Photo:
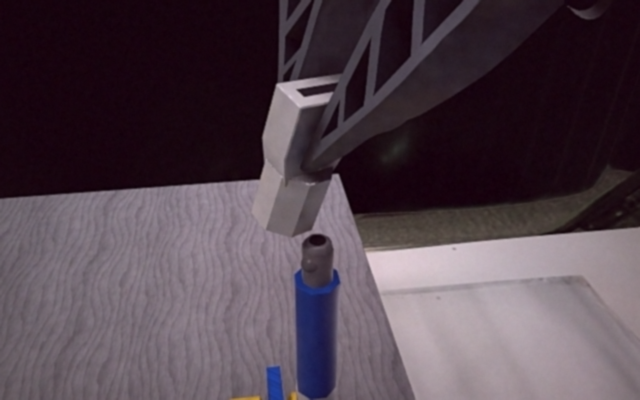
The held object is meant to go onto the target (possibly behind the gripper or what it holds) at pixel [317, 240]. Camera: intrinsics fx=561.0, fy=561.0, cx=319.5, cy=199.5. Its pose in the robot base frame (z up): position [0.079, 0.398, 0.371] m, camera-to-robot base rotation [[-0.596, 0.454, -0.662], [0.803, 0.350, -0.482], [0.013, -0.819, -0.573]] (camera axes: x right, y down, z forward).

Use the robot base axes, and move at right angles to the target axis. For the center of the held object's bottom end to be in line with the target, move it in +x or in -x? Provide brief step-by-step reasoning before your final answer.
Move right ≈ 8.8 mm, along [-0.62, 0.78, 0.00]
Move away from the camera ≈ -4.2 mm, along [-0.78, -0.62, 0.00]
x: 8.8 × -0.62 + -4.2 × -0.78 = -2.2 mm
So: -x
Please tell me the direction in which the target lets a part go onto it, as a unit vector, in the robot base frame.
[0.00, 0.00, -1.00]
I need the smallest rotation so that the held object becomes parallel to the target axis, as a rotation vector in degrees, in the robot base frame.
[16, 4, 0]
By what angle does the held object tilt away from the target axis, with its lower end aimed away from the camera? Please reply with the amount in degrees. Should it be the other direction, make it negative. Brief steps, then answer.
If it were straight, the held object would be seen about 54° from end-on
It's seen about 48° from end-on
Its top leans 54 - 48 = 6° towards the camera, so its lower end points away from the camera
So: 6
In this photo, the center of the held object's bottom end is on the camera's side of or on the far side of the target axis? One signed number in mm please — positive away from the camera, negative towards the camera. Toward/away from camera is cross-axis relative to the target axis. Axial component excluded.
4.2
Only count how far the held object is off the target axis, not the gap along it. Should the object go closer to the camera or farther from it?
Closer
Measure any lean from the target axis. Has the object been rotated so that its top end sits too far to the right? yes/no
yes
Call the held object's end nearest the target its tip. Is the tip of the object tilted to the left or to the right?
The tip is tilted to the left.
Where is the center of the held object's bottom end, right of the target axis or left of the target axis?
Left
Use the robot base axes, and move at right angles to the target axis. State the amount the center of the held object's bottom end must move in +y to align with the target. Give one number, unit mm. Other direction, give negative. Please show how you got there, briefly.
Move right ≈ 8.8 mm, along [-0.62, 0.78, 0.00]
Move away from the camera ≈ -4.2 mm, along [-0.78, -0.62, 0.00]
y: 8.8 × 0.78 + -4.2 × -0.62 = 9.5 mm
So: 9.5
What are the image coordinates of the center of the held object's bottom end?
[283, 213]
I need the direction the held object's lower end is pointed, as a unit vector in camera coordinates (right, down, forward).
[-0.28, 0.72, 0.64]
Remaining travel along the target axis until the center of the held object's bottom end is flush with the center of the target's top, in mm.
5.6 mm
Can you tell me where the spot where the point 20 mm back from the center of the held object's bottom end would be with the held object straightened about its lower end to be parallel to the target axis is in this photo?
[281, 145]
